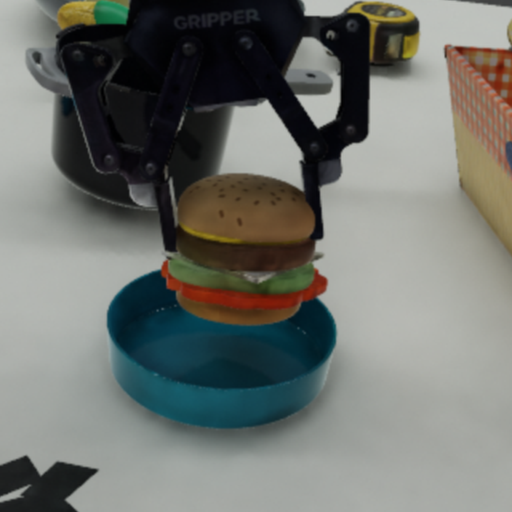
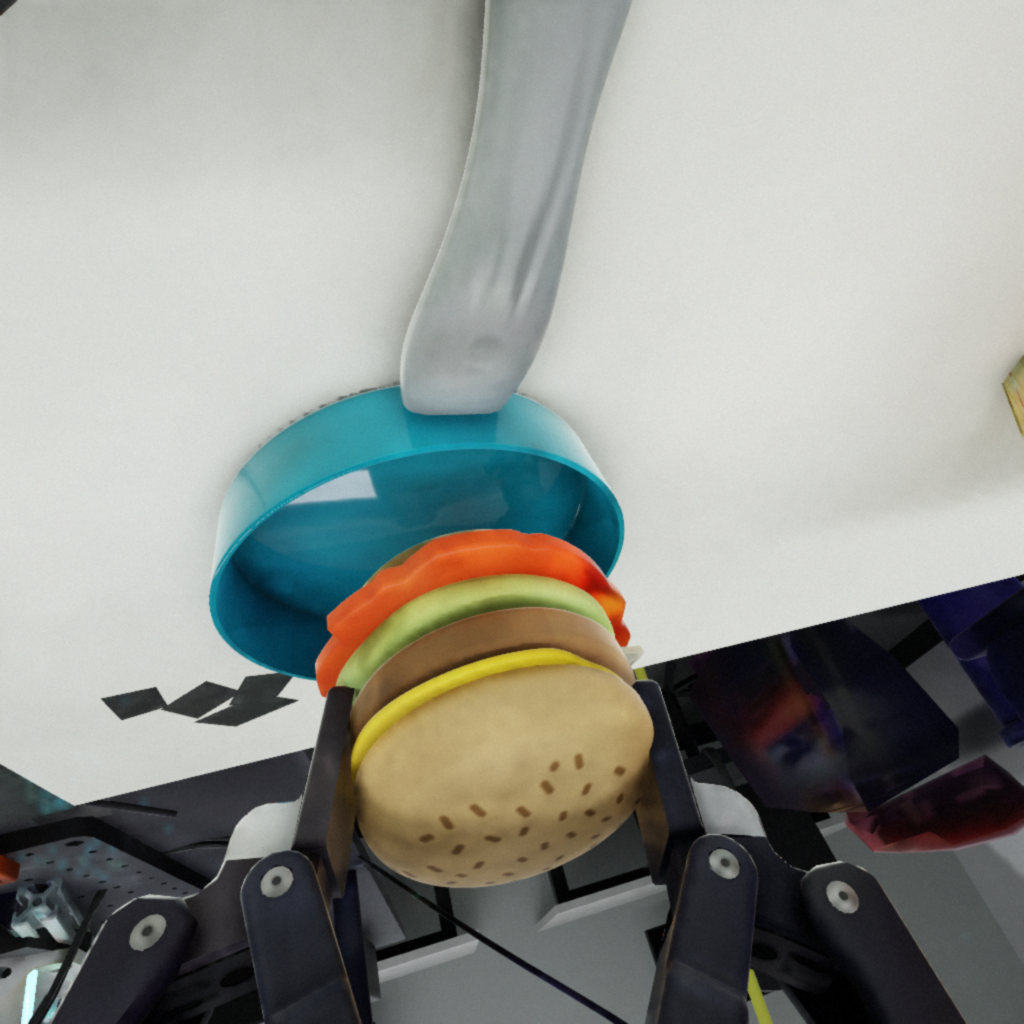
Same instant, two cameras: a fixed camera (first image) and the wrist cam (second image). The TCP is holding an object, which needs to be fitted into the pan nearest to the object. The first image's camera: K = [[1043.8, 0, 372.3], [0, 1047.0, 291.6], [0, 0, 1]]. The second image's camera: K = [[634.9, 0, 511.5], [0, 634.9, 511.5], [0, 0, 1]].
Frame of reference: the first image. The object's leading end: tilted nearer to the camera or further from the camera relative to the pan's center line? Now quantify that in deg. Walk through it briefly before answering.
If it were straight, the object would be seen about 58° from end-on
It's seen about 70° from end-on
Its rear end leans 70 - 58 = 12° further from the camera, so its leading end points nearer to the camera
=> Nearer, 12 degrees
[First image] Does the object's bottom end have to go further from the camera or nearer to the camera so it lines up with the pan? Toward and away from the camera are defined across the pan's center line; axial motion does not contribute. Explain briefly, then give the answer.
The first image: leading end at [237, 305], pan at [224, 321]
The second image: leading end at [461, 607], pan at [432, 588]
Let g be the gap along the axis, d the offset away from the first image's camera, and s the offset to the right in the first image
s ≈ 6.0 mm
In the first image it looks 8.6 mm out along the axis: 0.84 g + 0.55 d = 8.6
In the second image it looks 6.8 mm out along the axis: 0.86 g - 0.5 d + 0.07 s = 6.8
Solving: g = 8.7 mm, d = 2.3 mm
=> Nearer
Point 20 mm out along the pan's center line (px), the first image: [227, 287]
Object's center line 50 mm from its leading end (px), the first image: [245, 208]
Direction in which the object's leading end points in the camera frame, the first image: [-0.12, 0.94, 0.32]
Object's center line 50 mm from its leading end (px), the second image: [508, 779]
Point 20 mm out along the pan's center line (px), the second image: [447, 652]
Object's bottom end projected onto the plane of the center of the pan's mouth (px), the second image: [454, 581]
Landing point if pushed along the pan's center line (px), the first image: [236, 320]
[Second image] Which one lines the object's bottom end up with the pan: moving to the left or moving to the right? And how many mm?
Left, 6.3 mm
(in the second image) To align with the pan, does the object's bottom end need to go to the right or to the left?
Left
